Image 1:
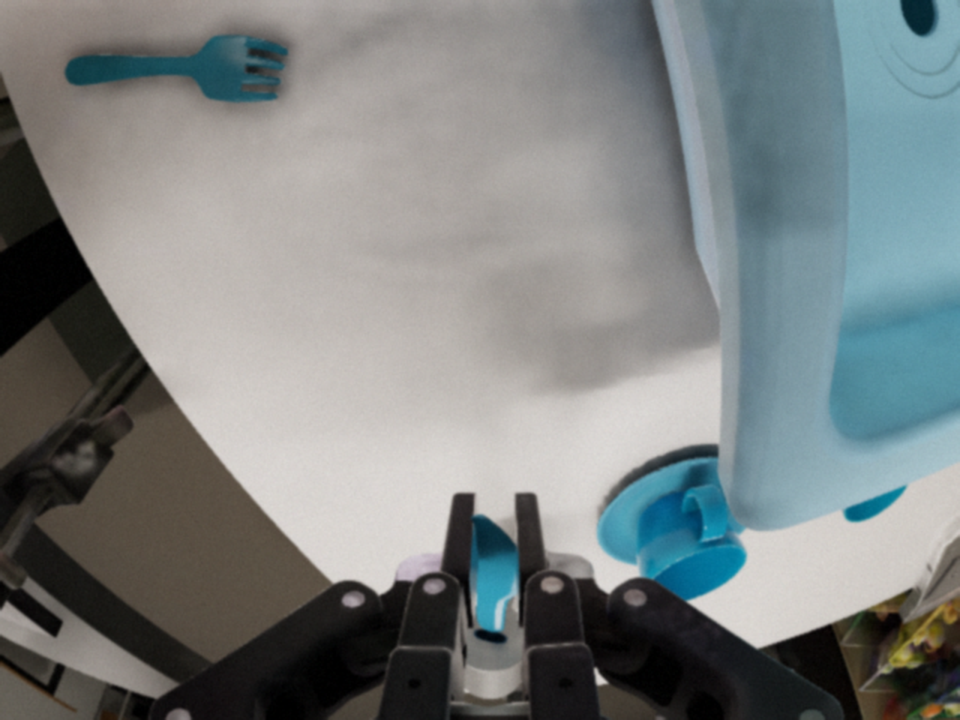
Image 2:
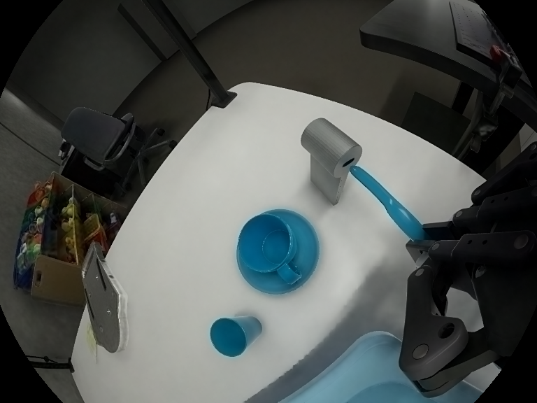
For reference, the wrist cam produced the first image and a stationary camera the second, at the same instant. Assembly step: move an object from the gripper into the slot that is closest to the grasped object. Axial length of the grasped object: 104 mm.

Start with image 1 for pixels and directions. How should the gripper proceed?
Swing the object's back end 7° away from the camera, pivoting on its leading end. Move the object 0.002 m towards the camera. Then push it straight in.
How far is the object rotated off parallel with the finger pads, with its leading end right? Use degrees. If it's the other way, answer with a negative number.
-2
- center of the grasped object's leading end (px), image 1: (491, 629)
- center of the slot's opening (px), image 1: (490, 636)
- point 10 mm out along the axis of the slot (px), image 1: (490, 627)
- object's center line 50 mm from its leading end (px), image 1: (492, 591)
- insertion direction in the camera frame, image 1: [0.02, 0.82, 0.57]
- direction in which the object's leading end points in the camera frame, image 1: [0.01, 0.75, 0.67]
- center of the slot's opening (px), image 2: (348, 162)
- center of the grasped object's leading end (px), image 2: (351, 166)
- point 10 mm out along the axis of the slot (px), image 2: (356, 170)
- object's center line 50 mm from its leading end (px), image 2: (393, 205)
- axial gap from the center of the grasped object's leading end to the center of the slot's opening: 0.004 m
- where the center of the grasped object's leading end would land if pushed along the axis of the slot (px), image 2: (348, 163)
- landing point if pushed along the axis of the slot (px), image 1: (491, 632)
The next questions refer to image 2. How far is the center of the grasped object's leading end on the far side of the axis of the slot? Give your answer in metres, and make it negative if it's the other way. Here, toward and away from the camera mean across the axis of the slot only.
0.002
